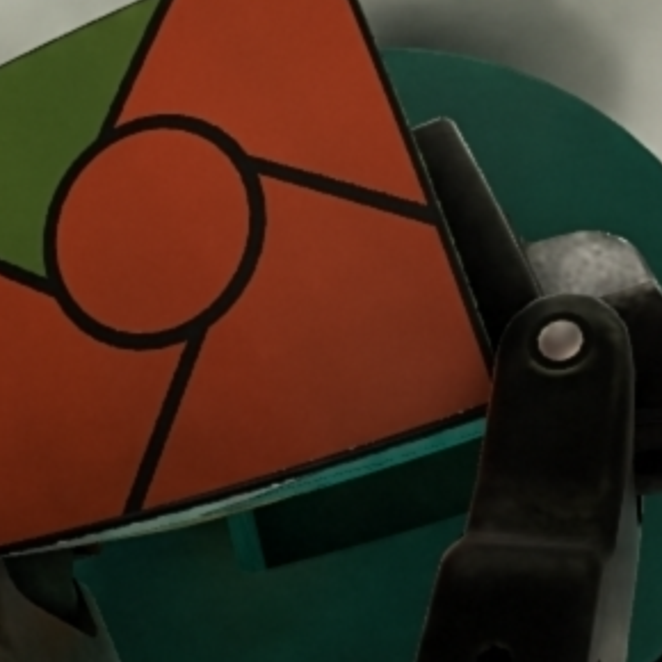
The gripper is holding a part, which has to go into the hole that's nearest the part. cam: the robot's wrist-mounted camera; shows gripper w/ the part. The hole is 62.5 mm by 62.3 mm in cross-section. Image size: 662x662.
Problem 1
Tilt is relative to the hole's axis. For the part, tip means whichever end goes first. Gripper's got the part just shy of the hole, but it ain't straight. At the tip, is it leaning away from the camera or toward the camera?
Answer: Away
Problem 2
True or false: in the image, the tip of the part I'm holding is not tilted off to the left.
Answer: True
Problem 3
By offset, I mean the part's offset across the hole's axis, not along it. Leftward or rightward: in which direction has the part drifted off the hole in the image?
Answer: Leftward
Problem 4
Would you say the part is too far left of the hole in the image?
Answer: Yes
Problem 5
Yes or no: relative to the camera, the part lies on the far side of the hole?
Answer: Yes
